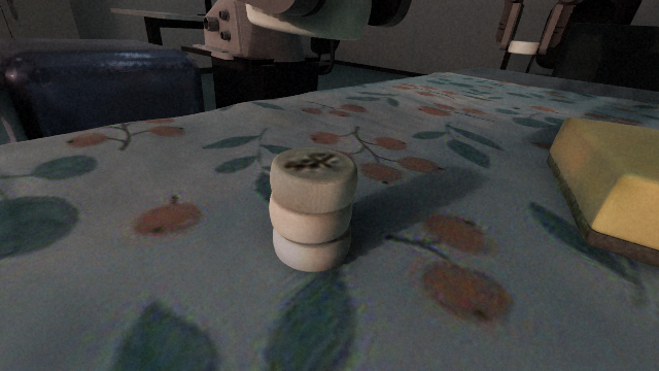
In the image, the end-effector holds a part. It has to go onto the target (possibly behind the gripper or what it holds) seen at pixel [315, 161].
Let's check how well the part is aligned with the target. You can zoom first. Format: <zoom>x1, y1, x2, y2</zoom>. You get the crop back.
<zoom>130, 0, 390, 260</zoom>
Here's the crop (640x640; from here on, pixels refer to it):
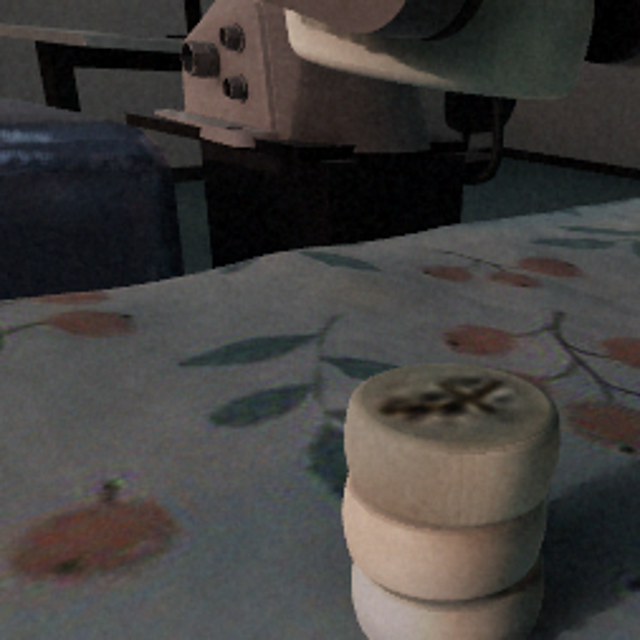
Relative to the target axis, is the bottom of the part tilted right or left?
Left
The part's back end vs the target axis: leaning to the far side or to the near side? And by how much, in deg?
Near side, 3 deg
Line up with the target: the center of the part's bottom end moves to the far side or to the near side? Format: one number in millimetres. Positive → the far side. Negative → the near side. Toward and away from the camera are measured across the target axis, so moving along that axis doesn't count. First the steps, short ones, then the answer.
Bottom at [434, 76], target at [455, 398]
Gap along the axis ≈ 32.3 mm
Pushed straight on, it lands at [421, 418]
Its miss has a component of 21.9 px to the near side
Scale that way ≈ 3.84 px/mm
Offset = 21.9 / 3.84 = 5.7 mm
=> +5.7
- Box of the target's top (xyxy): [349, 360, 559, 447]
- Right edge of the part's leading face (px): [572, 97]
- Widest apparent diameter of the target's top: 210 px
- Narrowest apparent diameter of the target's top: 87 px
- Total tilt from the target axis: 4 deg
